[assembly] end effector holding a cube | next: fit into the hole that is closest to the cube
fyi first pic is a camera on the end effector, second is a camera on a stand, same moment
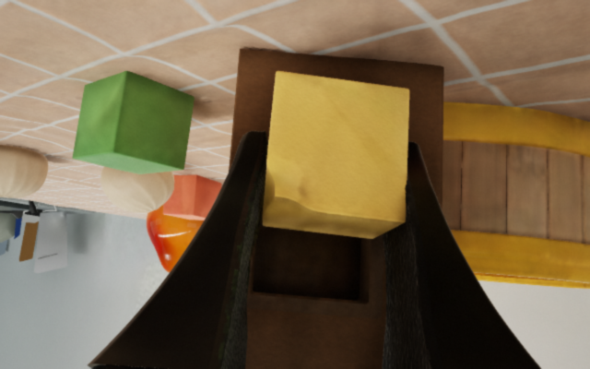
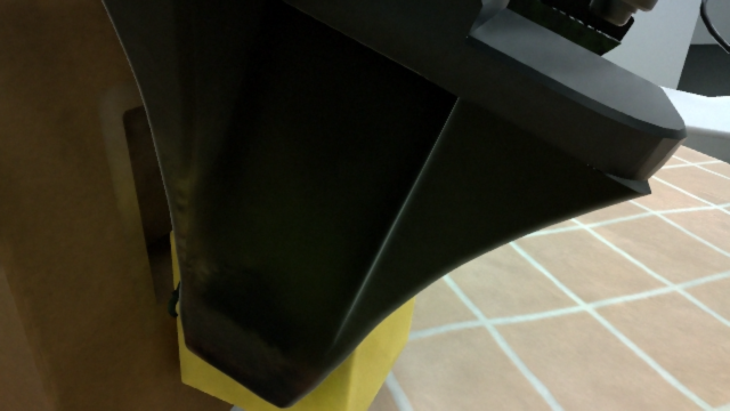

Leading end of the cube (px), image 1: [322, 178]
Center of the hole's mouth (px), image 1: [312, 239]
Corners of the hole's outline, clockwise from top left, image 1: [259, 176], [373, 184], [368, 304], [249, 296]
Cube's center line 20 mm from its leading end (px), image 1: [332, 160]
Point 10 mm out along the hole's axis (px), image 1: [315, 237]
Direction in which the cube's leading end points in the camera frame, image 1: [-0.08, 0.23, 0.97]
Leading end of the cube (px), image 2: [232, 269]
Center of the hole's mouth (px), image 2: [209, 180]
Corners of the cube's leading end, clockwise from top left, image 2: [168, 231], [279, 165], [275, 294], [180, 385]
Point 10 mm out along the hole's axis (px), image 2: [252, 190]
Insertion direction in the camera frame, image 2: [-0.93, -0.20, 0.32]
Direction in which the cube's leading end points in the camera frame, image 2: [-0.91, -0.27, 0.32]
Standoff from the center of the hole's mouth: 4.6 mm
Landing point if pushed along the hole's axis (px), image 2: [214, 264]
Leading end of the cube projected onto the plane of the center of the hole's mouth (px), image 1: [320, 180]
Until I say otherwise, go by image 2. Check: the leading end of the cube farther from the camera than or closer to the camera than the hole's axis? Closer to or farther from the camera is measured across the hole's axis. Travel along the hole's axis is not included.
Farther
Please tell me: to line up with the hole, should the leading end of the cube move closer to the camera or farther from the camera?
Closer
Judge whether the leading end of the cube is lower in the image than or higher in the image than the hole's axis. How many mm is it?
16.1 mm lower
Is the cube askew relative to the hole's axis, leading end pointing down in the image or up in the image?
Up
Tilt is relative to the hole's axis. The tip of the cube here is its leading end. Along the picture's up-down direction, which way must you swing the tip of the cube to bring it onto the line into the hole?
Downward
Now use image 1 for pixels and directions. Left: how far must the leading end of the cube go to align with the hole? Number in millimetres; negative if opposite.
+2.6
